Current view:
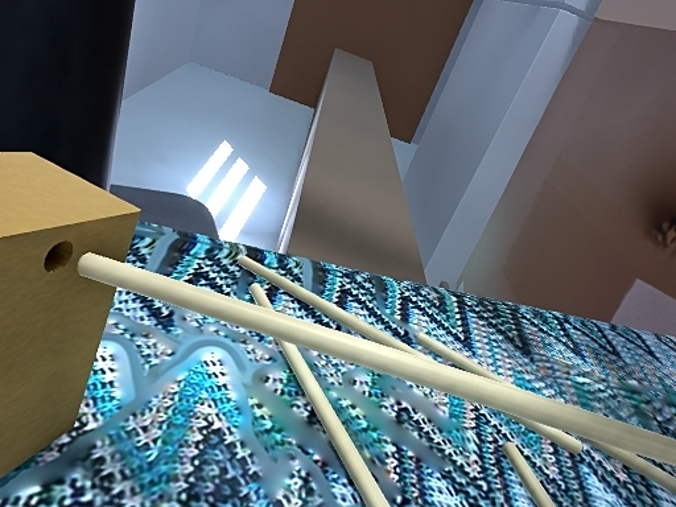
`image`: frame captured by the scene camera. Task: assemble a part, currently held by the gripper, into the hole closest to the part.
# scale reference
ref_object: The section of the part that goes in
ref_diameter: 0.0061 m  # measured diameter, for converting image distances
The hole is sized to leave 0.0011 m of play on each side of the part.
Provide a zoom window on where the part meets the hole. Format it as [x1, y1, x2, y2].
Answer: [20, 130, 240, 350]
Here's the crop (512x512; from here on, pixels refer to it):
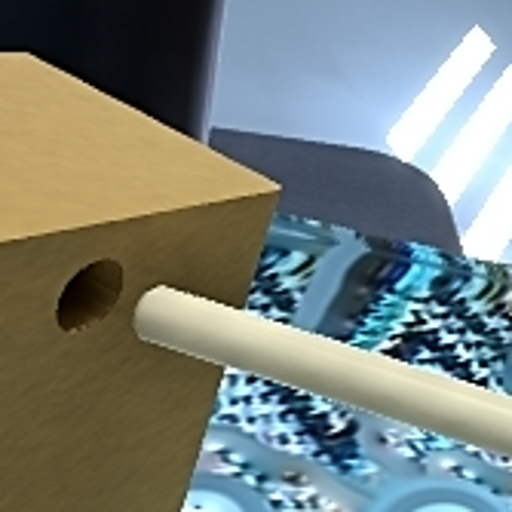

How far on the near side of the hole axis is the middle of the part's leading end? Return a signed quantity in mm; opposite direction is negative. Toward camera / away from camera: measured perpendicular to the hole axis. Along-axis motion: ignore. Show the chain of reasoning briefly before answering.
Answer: Leading end at (143, 309), hole at (90, 295)
Gap along the axis ≈ 3.0 mm
Pushed straight in, it lands at (120, 296)
Its miss has a component of 24.7 px to the far side
Scale that way ≈ 5.85 px/mm
Offset = 24.7 / 5.85 = 4.2 mm
Answer: -4.2

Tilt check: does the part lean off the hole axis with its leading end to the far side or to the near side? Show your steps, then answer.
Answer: If it were straight, the part would be seen about 58° from end-on
It's seen about 69° from end-on
Its back end leans 69 - 58 = 11° to the far side, so its leading end points to the near side
Answer: Near side

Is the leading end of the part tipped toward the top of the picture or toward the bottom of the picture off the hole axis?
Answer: Down

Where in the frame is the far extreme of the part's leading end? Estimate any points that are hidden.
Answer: (152, 315)

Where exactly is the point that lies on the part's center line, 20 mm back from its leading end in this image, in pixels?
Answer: (328, 368)

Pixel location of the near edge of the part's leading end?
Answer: (133, 302)

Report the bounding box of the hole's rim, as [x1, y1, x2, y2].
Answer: [56, 258, 123, 333]

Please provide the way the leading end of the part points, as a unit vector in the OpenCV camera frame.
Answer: [-0.94, -0.32, -0.08]

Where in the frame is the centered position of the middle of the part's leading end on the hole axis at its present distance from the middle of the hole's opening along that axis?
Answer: (114, 309)
